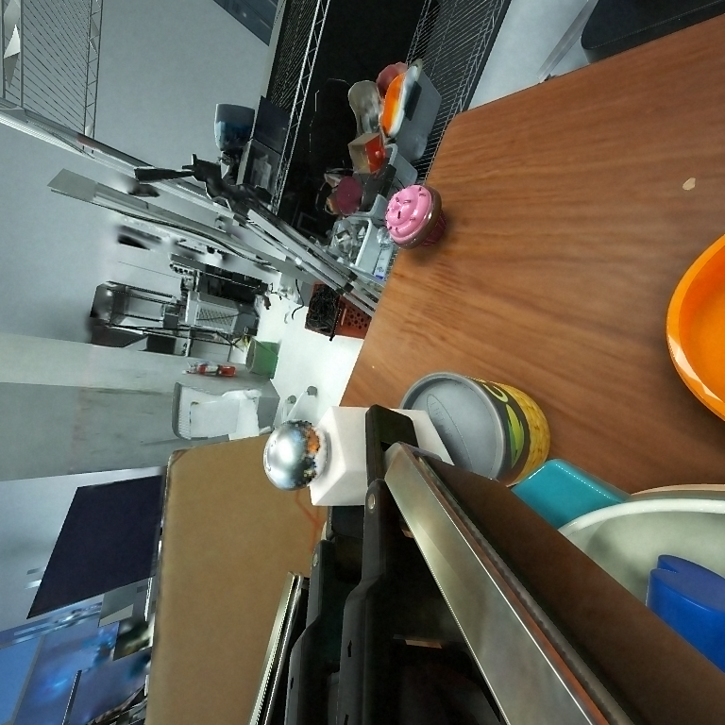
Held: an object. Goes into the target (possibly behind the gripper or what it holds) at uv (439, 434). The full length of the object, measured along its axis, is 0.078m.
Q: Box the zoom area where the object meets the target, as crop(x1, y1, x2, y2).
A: crop(180, 330, 510, 660)
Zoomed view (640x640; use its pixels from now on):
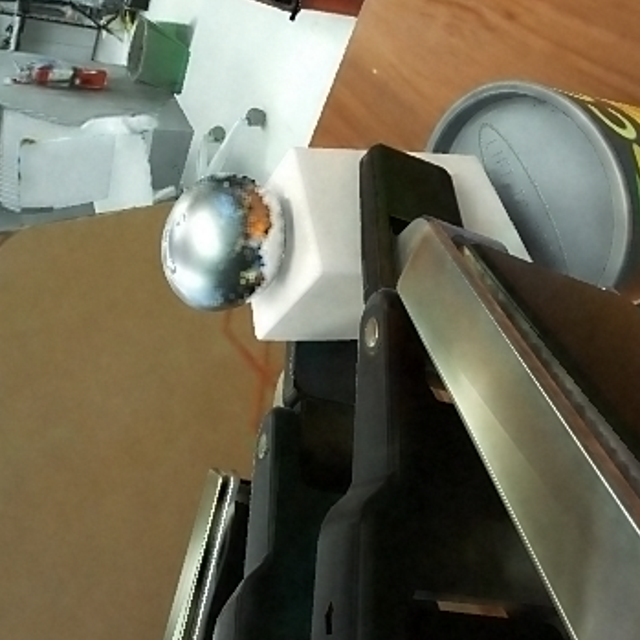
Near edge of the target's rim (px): [609, 188]

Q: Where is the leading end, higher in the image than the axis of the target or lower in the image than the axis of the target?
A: Lower

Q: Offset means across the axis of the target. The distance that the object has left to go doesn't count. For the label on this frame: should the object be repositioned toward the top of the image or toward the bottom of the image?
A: Top
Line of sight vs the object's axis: 45°
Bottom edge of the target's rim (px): [523, 323]
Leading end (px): [465, 246]
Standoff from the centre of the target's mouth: 8 mm

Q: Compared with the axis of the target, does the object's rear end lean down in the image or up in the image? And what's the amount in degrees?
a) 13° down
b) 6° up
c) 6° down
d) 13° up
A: b

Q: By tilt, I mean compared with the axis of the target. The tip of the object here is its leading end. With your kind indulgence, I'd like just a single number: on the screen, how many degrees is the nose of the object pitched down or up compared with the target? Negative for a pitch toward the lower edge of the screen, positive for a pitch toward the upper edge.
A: -6°
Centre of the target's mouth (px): [502, 201]
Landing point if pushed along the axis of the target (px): [484, 244]

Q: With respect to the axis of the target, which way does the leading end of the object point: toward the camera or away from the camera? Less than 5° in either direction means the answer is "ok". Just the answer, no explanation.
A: ok

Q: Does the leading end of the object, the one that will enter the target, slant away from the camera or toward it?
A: toward
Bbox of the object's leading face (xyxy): [407, 153, 543, 344]
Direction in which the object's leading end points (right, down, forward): [0.83, 0.21, 0.52]
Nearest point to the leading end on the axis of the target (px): [483, 202]
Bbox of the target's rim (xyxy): [425, 92, 611, 323]

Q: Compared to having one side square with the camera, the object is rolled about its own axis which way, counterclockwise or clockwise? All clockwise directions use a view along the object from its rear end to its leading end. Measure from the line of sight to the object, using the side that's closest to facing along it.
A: Counterclockwise

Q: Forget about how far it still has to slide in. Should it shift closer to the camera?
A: Yes

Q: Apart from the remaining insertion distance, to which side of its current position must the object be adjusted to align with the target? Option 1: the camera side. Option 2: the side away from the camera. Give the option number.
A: 1
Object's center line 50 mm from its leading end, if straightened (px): [304, 266]
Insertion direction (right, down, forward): [0.80, 0.13, 0.59]
